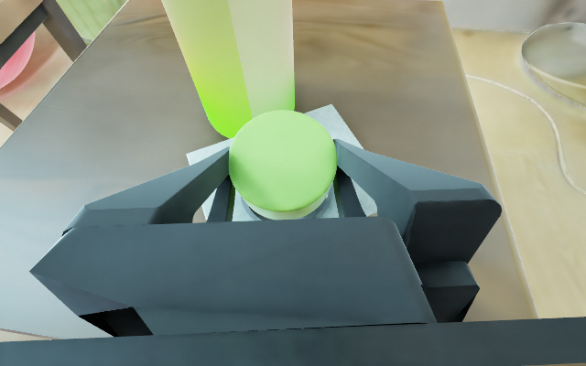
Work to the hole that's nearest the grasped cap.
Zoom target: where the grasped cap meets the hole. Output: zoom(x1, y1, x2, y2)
zoom(200, 120, 360, 280)
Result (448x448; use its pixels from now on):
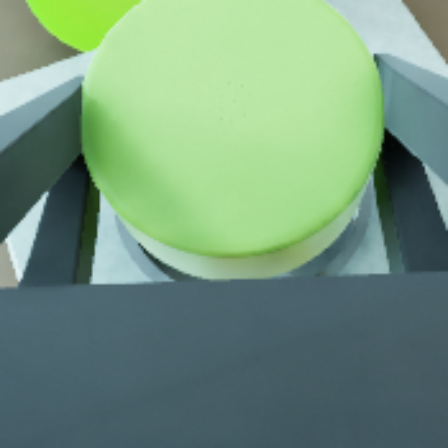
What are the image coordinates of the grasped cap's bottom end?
(237, 151)
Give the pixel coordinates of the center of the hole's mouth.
(242, 188)
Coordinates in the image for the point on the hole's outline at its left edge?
(125, 198)
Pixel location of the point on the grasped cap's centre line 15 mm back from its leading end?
(233, 120)
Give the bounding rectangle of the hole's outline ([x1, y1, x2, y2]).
[125, 93, 359, 298]
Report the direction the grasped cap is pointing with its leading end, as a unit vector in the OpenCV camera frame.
[0.01, 0.31, 0.95]
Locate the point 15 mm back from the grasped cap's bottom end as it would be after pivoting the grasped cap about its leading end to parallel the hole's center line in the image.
(233, 104)
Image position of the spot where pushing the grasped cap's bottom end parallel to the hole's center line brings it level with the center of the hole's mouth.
(242, 207)
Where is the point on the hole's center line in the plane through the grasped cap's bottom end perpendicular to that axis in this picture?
(238, 130)
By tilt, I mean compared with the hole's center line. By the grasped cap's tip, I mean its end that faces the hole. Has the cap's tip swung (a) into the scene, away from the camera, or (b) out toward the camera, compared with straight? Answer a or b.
a
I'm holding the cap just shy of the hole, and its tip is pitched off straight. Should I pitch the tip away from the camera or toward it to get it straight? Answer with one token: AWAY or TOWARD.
TOWARD
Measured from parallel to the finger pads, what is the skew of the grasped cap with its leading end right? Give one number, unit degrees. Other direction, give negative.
2
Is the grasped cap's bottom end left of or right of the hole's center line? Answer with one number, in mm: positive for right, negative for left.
-0.5
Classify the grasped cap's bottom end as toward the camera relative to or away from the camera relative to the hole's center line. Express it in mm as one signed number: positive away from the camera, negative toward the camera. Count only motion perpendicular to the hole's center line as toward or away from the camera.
-4.6
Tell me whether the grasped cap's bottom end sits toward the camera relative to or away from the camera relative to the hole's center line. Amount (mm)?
4.6 mm toward
